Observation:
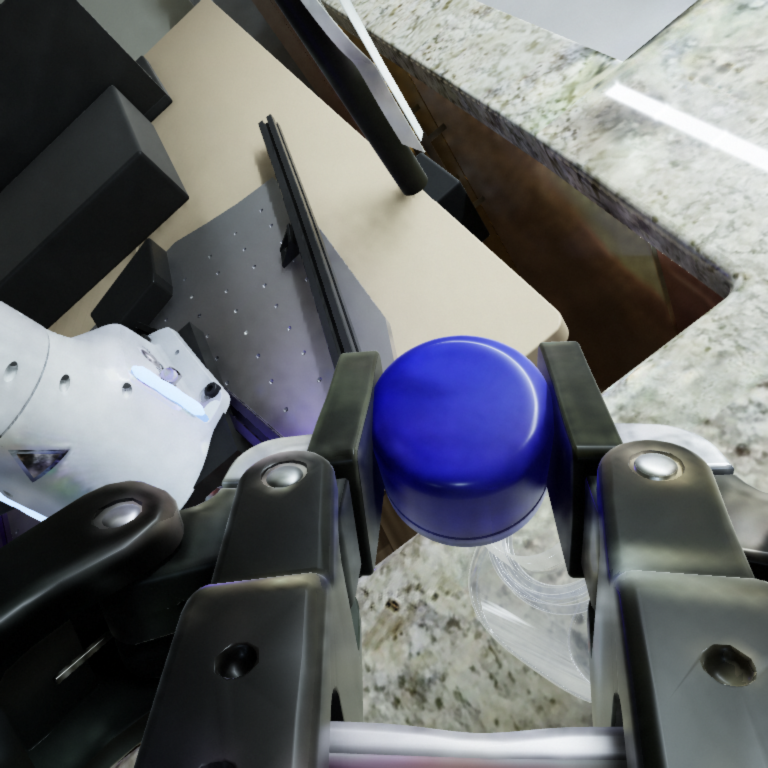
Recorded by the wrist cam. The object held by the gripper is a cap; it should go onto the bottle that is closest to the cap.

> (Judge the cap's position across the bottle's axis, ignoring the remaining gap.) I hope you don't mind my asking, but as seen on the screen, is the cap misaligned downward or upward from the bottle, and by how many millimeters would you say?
Downward, 2.3 mm
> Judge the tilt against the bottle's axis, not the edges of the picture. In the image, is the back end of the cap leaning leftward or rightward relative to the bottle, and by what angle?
Rightward, 21°
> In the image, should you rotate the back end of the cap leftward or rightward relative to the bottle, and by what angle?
Leftward, 21°
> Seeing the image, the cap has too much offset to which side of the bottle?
The left
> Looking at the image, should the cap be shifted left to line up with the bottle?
No
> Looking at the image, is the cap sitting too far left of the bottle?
Yes
